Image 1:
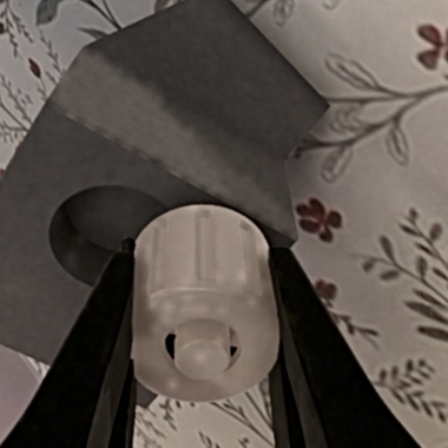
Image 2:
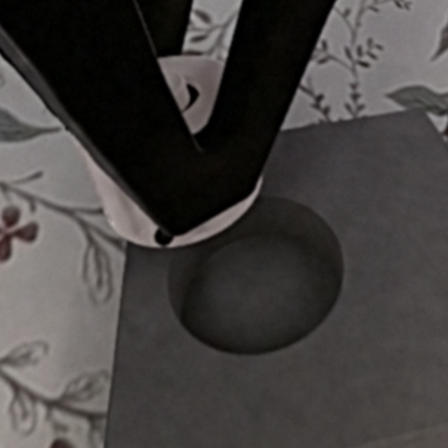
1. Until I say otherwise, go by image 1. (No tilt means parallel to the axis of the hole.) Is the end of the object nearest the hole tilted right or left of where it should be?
left

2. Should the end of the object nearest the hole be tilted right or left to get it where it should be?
right

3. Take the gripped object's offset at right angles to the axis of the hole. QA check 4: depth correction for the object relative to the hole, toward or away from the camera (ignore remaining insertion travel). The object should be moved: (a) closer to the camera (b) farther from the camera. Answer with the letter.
b

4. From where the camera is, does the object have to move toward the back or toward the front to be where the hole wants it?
back

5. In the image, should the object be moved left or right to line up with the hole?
Left

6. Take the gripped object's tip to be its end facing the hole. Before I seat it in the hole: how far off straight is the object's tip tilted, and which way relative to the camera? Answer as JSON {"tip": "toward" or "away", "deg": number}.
{"tip": "away", "deg": 2}

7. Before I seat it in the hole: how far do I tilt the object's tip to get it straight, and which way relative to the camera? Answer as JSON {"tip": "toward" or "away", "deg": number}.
{"tip": "toward", "deg": 2}
